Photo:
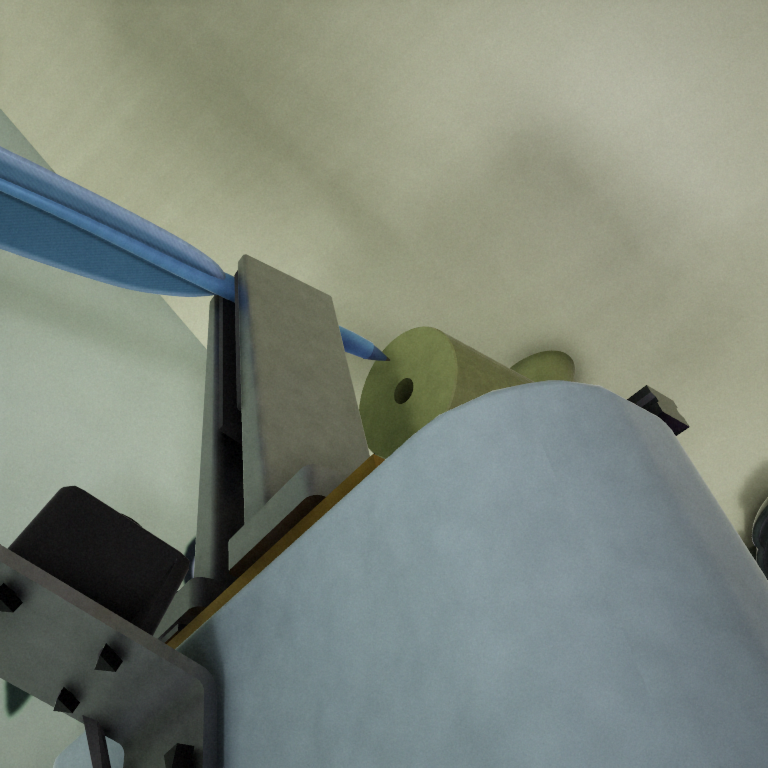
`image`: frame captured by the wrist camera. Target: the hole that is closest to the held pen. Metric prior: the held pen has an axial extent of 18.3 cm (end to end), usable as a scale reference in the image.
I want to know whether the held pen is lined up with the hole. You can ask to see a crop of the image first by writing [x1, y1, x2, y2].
[310, 310, 440, 440]
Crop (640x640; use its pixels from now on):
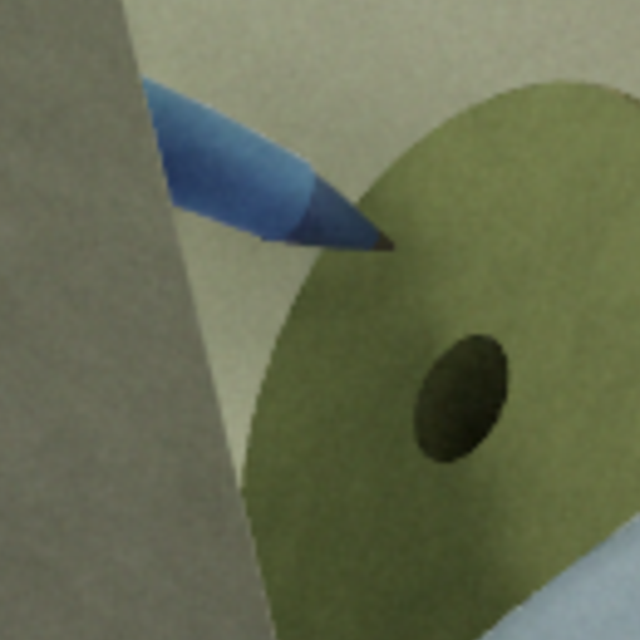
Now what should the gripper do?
Swing the held pen's rear end 5 degrees toward the camera, pivoting on its leading end. Move the held pen 7.2 mm down in the image and 4.6 mm toward the camera. Then push it straight in.
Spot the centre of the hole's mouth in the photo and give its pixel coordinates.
(461, 398)
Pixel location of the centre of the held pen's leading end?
(393, 248)
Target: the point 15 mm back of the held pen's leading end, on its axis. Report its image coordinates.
(210, 167)
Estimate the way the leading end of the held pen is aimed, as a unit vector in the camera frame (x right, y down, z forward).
[0.79, 0.32, 0.53]
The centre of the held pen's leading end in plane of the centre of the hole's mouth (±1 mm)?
No
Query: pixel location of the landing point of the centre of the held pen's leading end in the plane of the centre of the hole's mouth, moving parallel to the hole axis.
(467, 283)
